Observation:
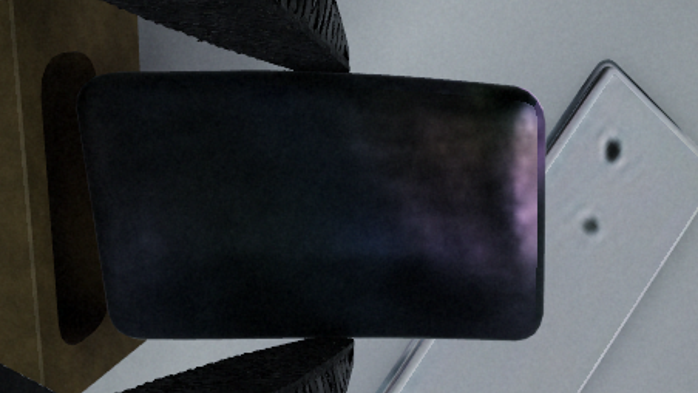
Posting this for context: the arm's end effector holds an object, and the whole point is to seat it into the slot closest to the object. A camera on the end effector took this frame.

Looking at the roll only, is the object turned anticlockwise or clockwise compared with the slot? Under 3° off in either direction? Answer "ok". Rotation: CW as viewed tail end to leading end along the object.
ok
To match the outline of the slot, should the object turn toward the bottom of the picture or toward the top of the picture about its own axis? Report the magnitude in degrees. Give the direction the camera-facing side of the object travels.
Down, 1°
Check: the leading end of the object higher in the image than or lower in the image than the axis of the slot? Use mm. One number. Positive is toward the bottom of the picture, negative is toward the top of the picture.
0.3
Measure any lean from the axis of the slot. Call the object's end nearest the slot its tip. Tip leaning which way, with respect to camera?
Away from the camera.
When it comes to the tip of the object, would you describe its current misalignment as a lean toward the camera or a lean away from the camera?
Away
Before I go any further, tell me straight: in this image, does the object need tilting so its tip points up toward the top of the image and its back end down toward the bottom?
Yes
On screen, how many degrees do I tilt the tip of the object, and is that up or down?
4°, up
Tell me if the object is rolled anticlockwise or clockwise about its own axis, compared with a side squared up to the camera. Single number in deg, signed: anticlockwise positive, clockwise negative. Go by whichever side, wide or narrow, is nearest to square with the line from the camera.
10
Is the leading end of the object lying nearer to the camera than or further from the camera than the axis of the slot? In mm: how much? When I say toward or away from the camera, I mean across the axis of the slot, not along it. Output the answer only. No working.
0.0 mm
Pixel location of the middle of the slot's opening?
(78, 201)
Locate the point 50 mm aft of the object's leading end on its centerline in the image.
(316, 209)
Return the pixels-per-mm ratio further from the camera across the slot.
2.1
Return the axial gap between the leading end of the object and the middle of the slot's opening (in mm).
4.5 mm
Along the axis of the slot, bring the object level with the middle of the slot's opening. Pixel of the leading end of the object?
(78, 202)
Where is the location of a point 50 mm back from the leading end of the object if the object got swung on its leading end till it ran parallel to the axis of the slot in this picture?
(320, 223)
